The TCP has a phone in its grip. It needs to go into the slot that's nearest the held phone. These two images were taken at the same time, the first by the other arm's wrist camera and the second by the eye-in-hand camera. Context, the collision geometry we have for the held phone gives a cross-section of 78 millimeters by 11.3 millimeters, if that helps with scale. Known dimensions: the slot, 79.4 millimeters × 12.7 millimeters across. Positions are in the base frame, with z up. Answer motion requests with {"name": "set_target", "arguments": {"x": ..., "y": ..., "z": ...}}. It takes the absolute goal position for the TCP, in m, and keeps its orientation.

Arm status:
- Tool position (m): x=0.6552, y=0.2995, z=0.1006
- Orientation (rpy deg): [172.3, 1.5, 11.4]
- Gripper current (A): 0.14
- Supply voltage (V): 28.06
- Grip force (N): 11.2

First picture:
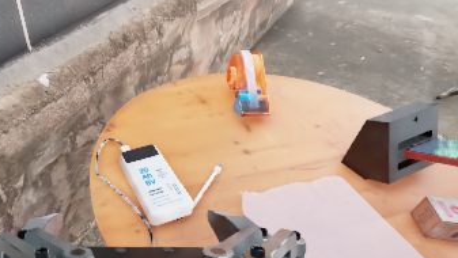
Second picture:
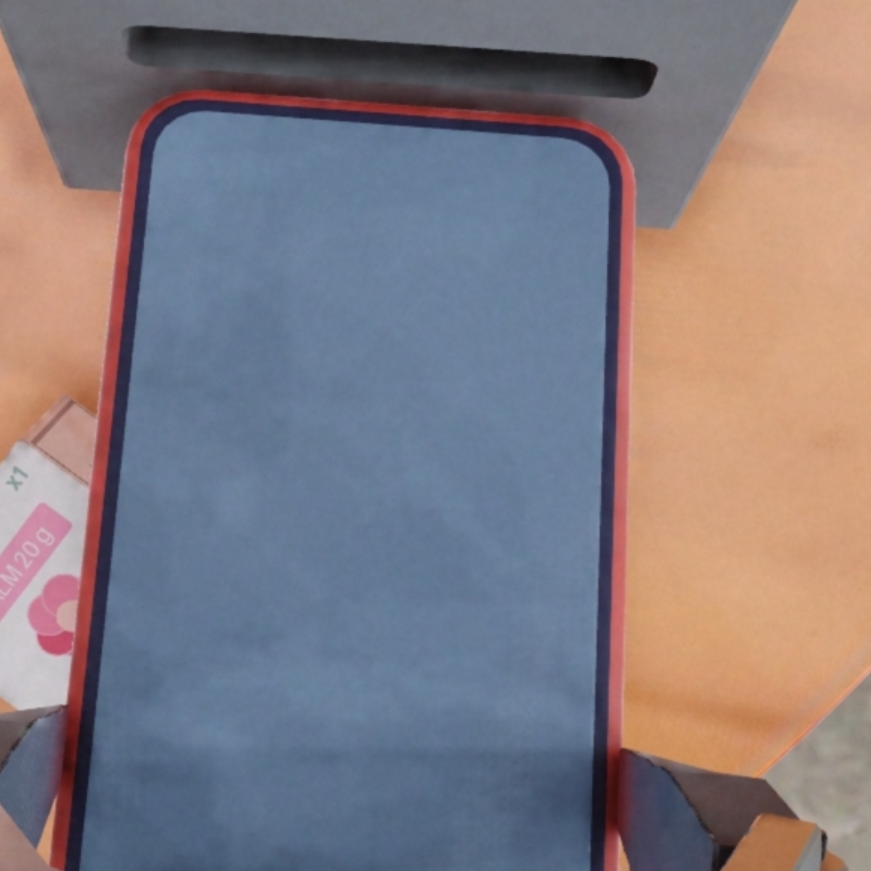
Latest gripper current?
0.14 A

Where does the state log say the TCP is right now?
x=0.6552, y=0.2995, z=0.1006
